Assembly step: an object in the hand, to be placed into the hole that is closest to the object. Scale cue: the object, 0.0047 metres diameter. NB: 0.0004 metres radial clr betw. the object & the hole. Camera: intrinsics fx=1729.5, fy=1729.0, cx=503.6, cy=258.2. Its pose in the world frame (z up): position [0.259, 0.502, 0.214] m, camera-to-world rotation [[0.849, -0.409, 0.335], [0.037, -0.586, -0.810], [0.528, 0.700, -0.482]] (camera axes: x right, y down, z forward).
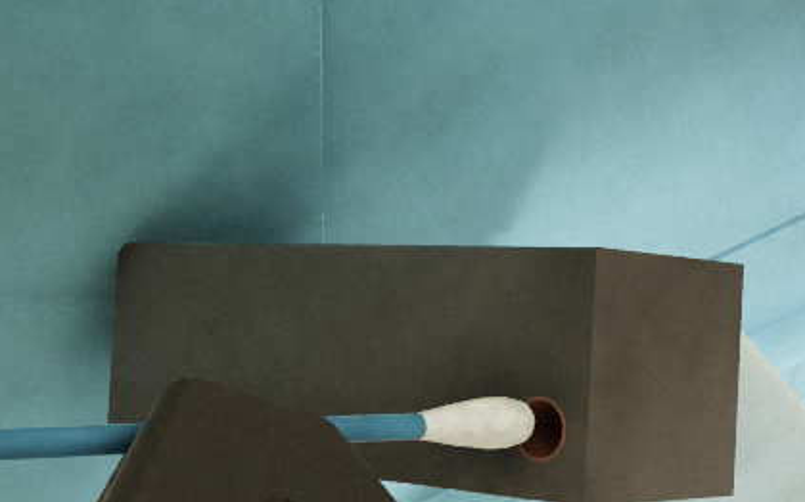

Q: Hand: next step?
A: Tilt the object's back end 4 degrees nearer to the camera, pivoting on its leading end. Shift the object 1 mm toward the bottom of the picture. Then guide it straight in.
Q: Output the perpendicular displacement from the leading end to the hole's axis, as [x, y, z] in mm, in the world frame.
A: [-0.3, -0.4, 0.5]
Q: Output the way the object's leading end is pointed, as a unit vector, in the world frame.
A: [0.81, -0.59, 0.04]
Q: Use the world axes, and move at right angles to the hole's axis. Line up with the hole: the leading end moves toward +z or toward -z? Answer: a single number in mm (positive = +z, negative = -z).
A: 1
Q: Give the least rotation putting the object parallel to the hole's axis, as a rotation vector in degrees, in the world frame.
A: [1, 2, -4]
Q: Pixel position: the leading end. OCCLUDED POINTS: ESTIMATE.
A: [528, 421]
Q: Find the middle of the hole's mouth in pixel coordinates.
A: [539, 429]
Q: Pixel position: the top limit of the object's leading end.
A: [527, 400]
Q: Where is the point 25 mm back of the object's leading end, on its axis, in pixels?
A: [327, 429]
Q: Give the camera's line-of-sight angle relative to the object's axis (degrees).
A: 42
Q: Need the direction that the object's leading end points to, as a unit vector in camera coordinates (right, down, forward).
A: [0.68, 0.04, 0.73]
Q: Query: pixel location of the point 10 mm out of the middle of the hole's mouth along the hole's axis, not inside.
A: [472, 430]
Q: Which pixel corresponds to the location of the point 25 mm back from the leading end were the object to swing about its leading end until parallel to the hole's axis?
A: [343, 424]
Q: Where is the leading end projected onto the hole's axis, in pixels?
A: [528, 429]
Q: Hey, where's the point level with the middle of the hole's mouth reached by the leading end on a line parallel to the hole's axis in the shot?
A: [539, 421]
